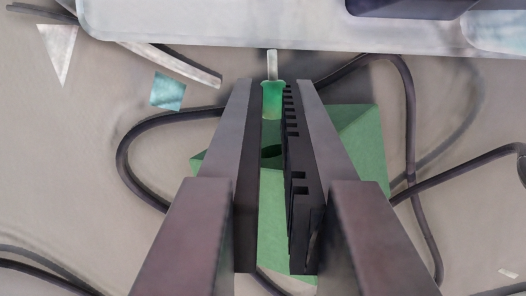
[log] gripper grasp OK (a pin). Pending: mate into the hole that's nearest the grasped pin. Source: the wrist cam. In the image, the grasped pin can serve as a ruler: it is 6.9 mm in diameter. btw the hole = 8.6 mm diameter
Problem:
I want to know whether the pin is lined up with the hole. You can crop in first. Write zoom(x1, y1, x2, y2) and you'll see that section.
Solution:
zoom(190, 10, 370, 190)
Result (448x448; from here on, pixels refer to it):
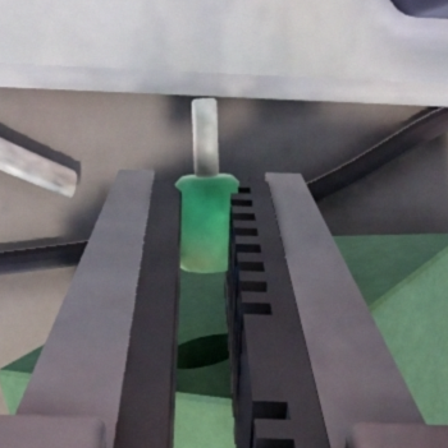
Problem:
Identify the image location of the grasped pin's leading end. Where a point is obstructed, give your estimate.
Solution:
(209, 266)
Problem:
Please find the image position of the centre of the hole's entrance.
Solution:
(204, 350)
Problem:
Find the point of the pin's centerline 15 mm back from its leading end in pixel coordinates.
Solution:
(204, 115)
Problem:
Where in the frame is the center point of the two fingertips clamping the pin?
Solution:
(207, 232)
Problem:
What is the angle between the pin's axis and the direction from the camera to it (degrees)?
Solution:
78°
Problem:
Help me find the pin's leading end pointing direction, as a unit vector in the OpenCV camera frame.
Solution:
[0.04, 0.96, 0.29]
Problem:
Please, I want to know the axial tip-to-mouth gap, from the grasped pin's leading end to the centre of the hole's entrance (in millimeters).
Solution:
8 mm
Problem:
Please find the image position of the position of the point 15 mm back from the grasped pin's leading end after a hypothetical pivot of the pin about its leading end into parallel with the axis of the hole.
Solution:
(174, 121)
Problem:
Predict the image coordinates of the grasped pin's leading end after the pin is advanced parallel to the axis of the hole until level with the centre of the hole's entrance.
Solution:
(226, 335)
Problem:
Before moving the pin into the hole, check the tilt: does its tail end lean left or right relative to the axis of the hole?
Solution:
Right
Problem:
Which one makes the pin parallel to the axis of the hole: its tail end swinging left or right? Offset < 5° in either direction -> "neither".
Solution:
Left
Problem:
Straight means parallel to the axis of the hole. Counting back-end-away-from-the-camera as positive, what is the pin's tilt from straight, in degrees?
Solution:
3 degrees
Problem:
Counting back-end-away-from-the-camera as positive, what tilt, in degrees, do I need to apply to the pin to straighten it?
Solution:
-3 degrees
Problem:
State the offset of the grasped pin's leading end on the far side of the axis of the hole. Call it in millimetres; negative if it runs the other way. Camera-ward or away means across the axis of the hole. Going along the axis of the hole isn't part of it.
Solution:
3
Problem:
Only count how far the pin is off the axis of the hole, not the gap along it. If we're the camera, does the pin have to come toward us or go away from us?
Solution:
toward us
